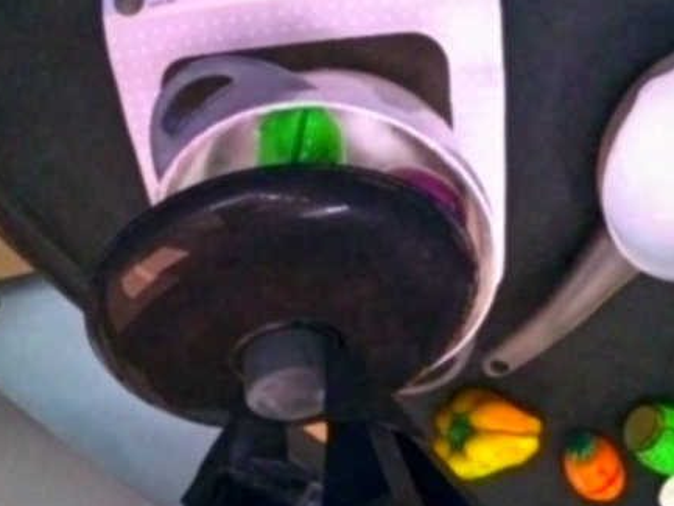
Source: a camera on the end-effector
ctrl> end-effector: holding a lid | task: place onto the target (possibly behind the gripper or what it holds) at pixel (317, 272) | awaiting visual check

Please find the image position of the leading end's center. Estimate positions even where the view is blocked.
(286, 320)
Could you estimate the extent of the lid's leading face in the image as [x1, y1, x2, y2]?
[88, 160, 472, 416]
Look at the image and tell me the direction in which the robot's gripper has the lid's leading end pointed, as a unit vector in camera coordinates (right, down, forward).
[-0.15, -0.58, 0.80]
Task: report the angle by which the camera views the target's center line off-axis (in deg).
38
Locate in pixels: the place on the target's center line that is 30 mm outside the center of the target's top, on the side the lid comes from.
(302, 335)
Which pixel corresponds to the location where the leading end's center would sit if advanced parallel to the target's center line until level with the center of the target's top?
(300, 272)
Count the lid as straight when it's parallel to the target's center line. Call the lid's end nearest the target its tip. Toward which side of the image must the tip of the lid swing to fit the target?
Right
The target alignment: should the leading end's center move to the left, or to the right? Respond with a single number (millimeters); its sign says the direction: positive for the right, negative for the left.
5.6
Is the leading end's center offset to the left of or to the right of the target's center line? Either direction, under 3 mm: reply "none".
left
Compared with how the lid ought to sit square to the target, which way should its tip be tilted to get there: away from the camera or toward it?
Away from the camera
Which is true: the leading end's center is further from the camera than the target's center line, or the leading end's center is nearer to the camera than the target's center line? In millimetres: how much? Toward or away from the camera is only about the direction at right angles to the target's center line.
1.7 mm further
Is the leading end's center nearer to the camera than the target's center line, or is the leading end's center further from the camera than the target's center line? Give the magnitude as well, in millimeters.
1.7 mm further
